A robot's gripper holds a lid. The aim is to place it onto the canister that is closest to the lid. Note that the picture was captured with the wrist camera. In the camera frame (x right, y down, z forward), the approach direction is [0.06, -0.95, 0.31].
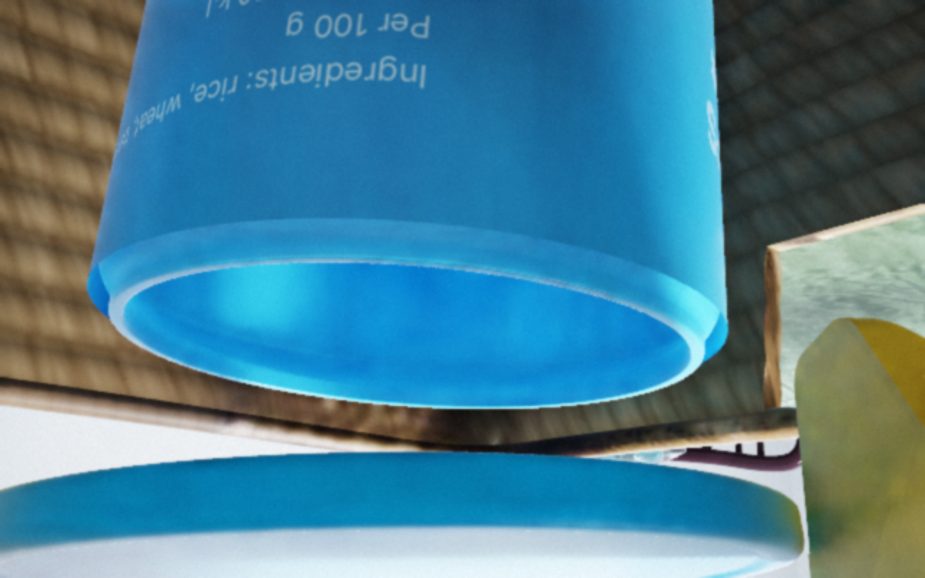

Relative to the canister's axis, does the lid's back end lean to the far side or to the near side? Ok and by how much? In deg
Near side, 6 degrees
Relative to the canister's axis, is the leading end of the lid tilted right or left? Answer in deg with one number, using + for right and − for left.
-4
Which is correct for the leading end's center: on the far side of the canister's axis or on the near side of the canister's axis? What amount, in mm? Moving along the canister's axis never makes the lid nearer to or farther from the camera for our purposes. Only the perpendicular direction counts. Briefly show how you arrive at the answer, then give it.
Leading end at [392, 537], canister at [410, 357]
Gap along the axis ≈ 27.7 mm
Pushed straight on, it lands at [408, 334]
Its miss has a component of 22.8 px to the near side
Scale that way ≈ 1.62 px/mm
Offset = 22.8 / 1.62 = 14.1 mm
Final answer: Near side, 14.1 mm
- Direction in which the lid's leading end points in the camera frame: [-0.02, -0.91, 0.41]
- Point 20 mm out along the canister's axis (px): [400, 486]
